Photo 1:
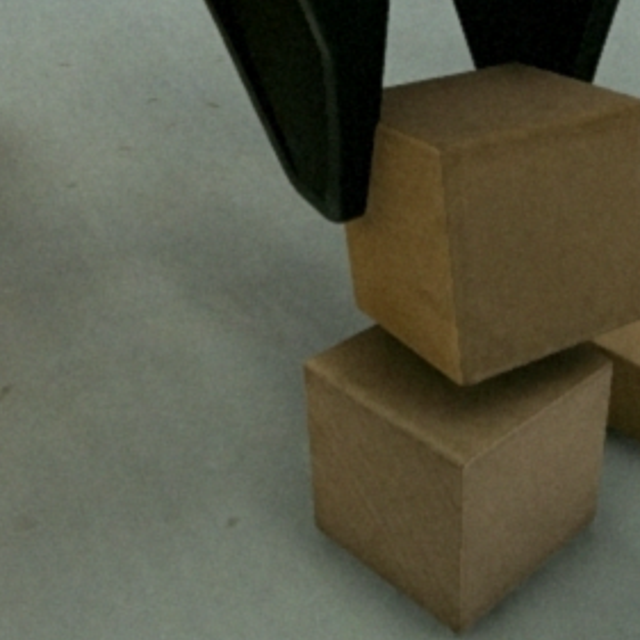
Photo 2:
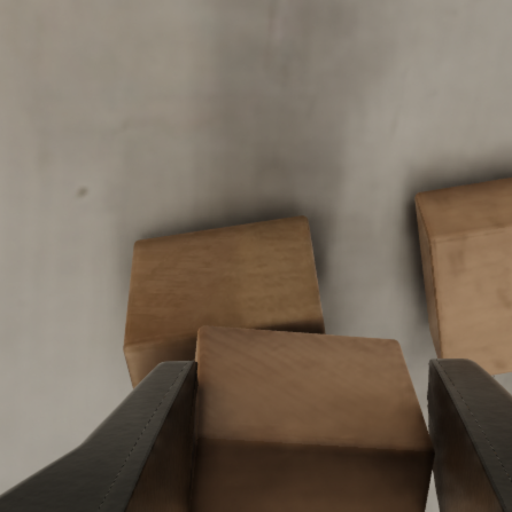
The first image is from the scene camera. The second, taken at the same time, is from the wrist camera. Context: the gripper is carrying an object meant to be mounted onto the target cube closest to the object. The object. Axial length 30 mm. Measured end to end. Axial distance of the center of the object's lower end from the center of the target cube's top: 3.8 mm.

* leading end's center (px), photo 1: (500, 313)
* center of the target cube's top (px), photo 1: (461, 359)
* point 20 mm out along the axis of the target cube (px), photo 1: (464, 228)
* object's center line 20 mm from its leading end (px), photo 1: (489, 174)
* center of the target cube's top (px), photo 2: (238, 410)
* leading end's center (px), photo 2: (288, 419)
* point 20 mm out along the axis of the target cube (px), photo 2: (241, 507)
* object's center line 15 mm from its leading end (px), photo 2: (295, 477)
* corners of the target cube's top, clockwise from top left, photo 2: (120, 347), (324, 317), (346, 468), (158, 497)
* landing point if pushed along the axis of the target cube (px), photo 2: (286, 402)
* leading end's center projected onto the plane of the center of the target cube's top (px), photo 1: (499, 336)
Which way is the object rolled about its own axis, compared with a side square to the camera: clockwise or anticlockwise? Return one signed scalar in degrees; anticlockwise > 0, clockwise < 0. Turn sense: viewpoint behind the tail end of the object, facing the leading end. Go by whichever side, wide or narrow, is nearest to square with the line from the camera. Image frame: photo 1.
+30.5
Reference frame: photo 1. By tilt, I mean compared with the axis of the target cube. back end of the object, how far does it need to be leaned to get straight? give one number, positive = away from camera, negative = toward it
-7.4°
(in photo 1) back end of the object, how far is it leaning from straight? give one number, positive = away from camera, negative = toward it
+7.4°
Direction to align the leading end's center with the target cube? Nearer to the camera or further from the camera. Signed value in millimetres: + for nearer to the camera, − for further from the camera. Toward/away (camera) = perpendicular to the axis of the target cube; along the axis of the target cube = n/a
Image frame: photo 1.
+5.7
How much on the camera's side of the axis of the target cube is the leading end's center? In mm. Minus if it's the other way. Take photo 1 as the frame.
-5.7
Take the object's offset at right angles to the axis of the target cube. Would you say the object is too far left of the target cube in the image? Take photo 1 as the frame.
No
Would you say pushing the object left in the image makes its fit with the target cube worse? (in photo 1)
No
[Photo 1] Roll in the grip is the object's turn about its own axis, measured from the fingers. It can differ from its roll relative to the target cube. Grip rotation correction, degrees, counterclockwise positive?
+8.4°
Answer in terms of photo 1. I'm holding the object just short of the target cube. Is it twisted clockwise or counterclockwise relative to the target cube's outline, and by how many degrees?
Clockwise, 14.9 degrees.
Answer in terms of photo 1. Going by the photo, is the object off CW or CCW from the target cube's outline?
It's off 14.9° CW.
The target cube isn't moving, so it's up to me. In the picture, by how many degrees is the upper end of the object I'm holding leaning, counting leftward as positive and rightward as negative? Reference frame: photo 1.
6.2°
